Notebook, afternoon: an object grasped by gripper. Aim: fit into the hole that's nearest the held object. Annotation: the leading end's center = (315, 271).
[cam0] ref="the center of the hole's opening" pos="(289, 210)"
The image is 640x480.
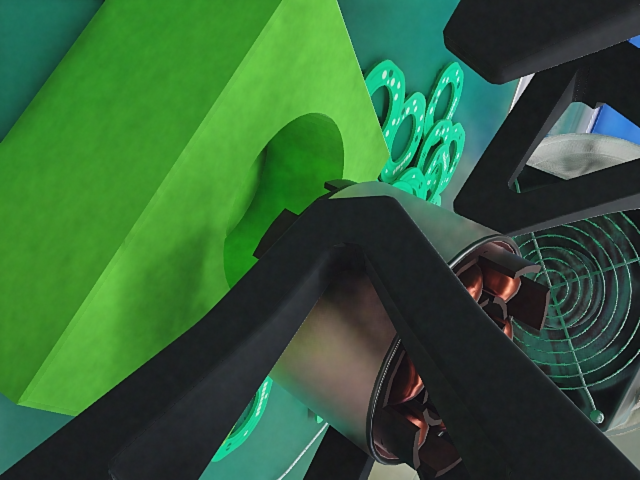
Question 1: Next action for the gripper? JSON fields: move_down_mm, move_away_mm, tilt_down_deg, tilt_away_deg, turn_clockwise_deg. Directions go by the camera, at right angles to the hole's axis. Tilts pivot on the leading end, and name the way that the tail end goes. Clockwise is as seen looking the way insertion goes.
{"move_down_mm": -9.8, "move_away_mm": 10.7, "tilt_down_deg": -3, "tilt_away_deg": 11, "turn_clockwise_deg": 0}
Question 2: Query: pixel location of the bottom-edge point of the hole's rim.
(246, 301)
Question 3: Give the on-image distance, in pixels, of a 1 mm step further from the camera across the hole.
2.0
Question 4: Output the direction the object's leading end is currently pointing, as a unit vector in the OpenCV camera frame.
[-0.71, -0.39, 0.58]
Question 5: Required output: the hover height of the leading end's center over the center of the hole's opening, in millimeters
17.1 mm
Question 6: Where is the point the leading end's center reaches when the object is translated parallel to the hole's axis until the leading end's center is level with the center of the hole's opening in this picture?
(250, 240)
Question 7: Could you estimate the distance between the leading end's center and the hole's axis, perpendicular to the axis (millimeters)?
14.5 mm
